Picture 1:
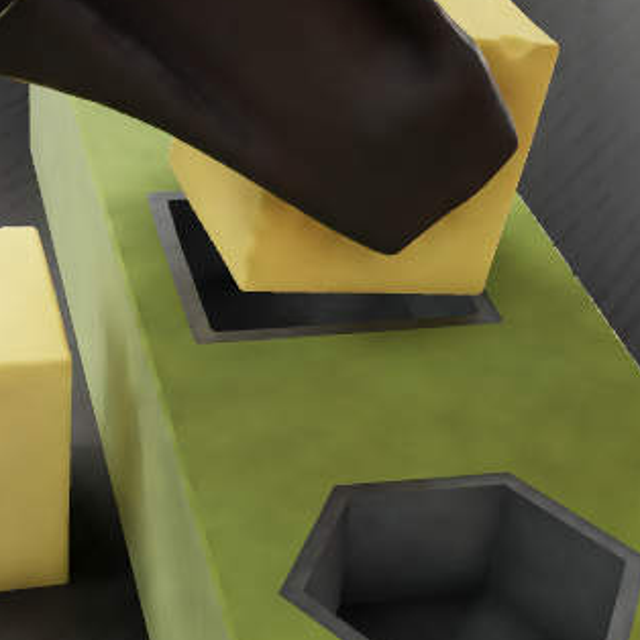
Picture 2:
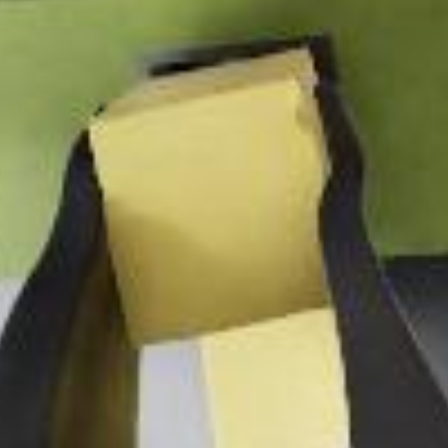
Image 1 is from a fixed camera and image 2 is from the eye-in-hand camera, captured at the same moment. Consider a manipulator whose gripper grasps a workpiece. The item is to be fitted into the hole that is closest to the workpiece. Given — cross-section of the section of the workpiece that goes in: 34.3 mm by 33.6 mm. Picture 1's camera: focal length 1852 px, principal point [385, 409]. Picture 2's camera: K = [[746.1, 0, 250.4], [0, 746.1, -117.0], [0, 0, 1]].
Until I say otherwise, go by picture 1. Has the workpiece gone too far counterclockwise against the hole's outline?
Yes
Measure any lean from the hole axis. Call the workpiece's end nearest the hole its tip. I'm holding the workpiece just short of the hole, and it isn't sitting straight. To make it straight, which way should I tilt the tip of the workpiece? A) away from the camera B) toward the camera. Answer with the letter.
A
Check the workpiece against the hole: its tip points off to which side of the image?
Left
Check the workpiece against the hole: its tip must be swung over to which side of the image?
Right
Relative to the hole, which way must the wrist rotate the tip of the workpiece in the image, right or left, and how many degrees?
Right, 8 degrees
